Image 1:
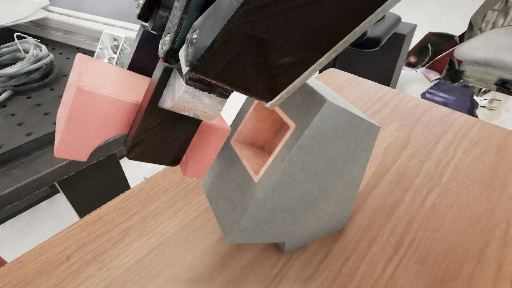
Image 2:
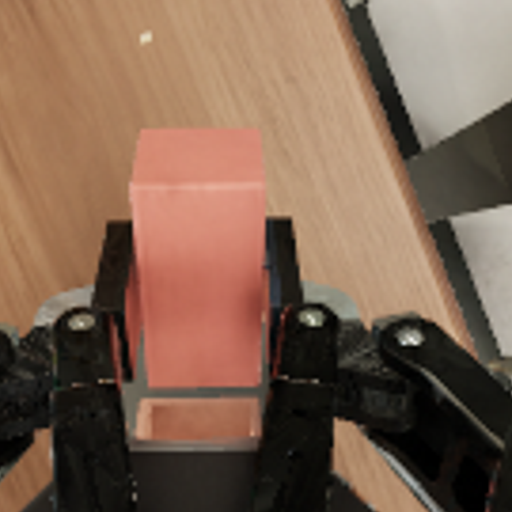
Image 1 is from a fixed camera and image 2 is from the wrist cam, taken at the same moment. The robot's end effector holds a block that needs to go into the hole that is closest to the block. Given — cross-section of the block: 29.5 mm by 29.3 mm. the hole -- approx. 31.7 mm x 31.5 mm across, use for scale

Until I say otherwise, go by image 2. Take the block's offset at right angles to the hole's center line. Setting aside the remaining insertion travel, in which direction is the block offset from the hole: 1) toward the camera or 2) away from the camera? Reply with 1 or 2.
2
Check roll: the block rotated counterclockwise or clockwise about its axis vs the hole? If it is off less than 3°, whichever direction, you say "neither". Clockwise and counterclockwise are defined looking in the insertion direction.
neither
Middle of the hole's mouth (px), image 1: (258, 134)
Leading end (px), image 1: (207, 138)
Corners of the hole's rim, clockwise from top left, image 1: (261, 95), (290, 127), (256, 177), (233, 141)
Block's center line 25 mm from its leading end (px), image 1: (158, 125)
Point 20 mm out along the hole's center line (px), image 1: (228, 125)
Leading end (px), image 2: (204, 351)
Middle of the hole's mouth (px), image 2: (197, 443)
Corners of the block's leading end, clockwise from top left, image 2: (154, 319), (254, 317), (260, 388), (147, 390)
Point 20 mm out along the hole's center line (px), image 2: (195, 393)
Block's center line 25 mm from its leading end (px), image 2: (202, 278)
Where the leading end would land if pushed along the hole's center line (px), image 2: (206, 415)
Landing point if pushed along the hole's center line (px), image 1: (246, 148)
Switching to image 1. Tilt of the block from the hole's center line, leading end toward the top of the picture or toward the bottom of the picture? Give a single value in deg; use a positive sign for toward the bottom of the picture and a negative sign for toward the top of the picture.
0
